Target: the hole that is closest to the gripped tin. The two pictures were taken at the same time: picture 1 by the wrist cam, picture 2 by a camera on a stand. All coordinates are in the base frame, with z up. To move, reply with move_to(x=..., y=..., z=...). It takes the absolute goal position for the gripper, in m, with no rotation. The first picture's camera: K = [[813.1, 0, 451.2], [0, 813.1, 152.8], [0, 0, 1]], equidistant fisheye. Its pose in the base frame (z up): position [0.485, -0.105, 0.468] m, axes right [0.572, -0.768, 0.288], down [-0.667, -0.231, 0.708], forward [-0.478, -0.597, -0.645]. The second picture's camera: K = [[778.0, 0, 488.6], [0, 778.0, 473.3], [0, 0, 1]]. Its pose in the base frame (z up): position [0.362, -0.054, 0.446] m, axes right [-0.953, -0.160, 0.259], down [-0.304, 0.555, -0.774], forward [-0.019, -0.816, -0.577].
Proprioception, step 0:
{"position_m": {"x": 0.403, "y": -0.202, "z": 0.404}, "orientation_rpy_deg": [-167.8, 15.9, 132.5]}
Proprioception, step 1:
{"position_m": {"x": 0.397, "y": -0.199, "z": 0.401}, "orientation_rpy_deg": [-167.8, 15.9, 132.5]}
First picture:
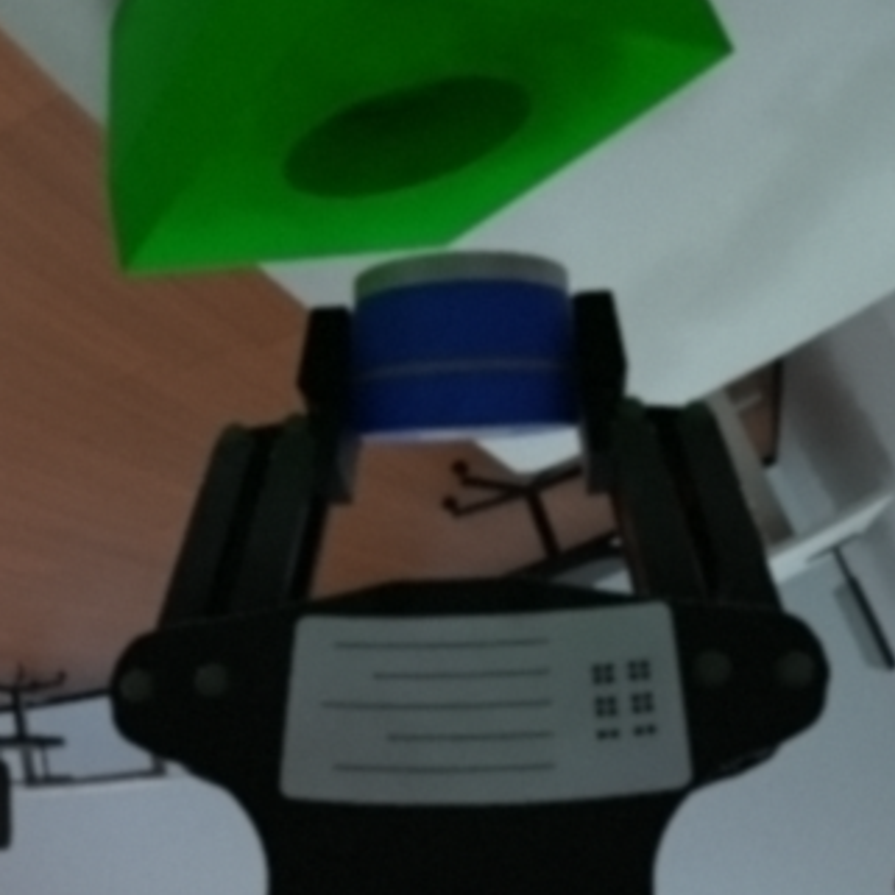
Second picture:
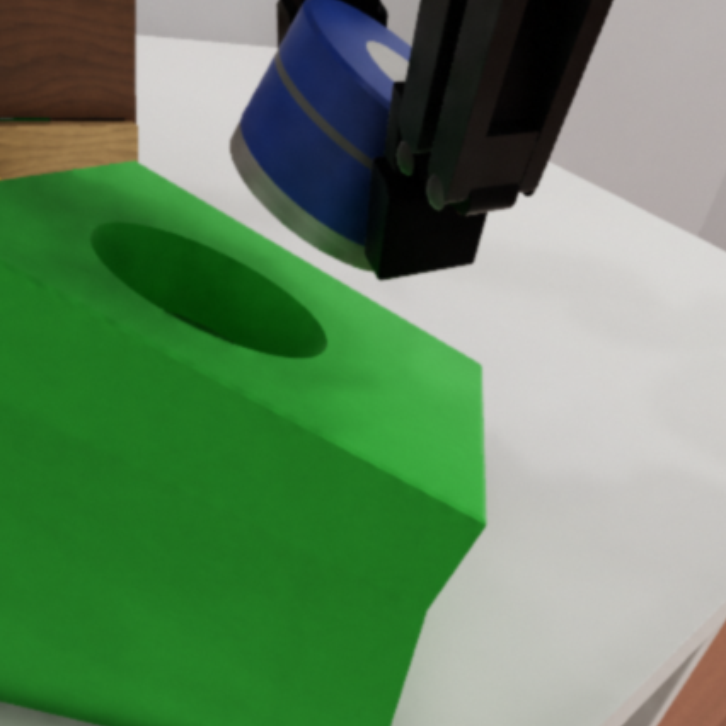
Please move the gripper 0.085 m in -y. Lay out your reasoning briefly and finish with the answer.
Now at {"x": 0.397, "y": -0.199, "z": 0.401}
Move by {"x": 0.000, "y": -0.085, "z": 0.000}
x: 0.397 + 0.000 = 0.397
y: -0.199 - 0.085 = -0.284
z: 0.401 + 0.000 = 0.401
Final answer: move_to(x=0.397, y=-0.284, z=0.401)
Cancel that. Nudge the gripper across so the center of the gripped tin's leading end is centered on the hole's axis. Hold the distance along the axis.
move_to(x=0.404, y=-0.189, z=0.405)
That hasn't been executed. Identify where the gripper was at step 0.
{"x": 0.403, "y": -0.202, "z": 0.404}
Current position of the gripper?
{"x": 0.397, "y": -0.199, "z": 0.401}
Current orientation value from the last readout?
[-167.8, 15.9, 132.5]
